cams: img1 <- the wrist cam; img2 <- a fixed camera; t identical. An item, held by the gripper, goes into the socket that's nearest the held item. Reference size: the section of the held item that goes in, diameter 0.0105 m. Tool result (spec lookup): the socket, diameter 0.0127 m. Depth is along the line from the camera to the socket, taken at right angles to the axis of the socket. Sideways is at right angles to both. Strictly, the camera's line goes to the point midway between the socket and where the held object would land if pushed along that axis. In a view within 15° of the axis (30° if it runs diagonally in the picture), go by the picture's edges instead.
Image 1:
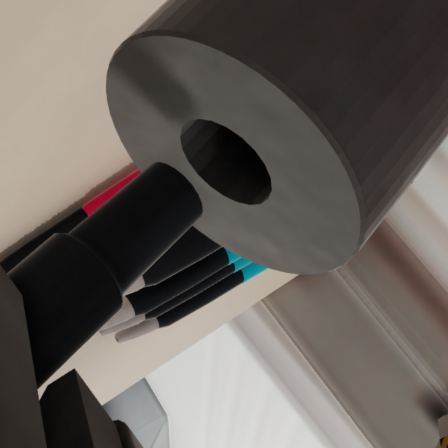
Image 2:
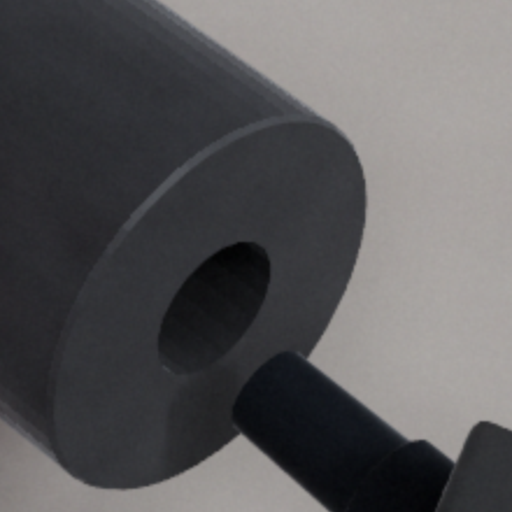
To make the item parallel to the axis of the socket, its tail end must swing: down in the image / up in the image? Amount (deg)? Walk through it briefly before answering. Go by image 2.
Leading end at (266, 390)
10 mm back along its center line: (353, 462)
If it were straight, that would be at (353, 456)
The difference has a component of 5.6 px down in the image
At about 12.51 px/mm, that's 5.6 / 12.51 = 0.4 mm
Its tail end leans asin(0.4 / 10) = 2° that way, so its leading end points up in the image
So: 2° up
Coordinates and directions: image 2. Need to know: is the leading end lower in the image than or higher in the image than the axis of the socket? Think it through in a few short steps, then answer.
Leading end at (266, 390), socket at (214, 308)
Gap along the axis ≈ 8.1 mm
Pushed straight in, it lands at (197, 338)
Its miss has a component of 33.6 px down in the image
Scale that way ≈ 12.21 px/mm
Offset = 33.6 / 12.21 = 2.8 mm
So: Lower
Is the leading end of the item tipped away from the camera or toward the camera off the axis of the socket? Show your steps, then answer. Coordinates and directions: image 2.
Leading end at (266, 390)
10 mm back along its center line: (353, 462)
If it were straight, that would be at (353, 456)
The difference has a component of 3.8 px away from the camera
At about 5.82 px/mm, that's 3.8 / 5.82 = 0.7 mm
Its tail end leans asin(0.7 / 10) = 4° that way, so its leading end points toward the camera
So: Toward
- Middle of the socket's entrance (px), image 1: (224, 162)
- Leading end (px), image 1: (174, 191)
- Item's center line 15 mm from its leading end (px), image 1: (79, 278)
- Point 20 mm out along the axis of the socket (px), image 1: (115, 283)
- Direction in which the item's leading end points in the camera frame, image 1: [0.68, -0.60, 0.43]
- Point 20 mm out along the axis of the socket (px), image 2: (387, 438)
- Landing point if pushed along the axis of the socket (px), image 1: (218, 144)
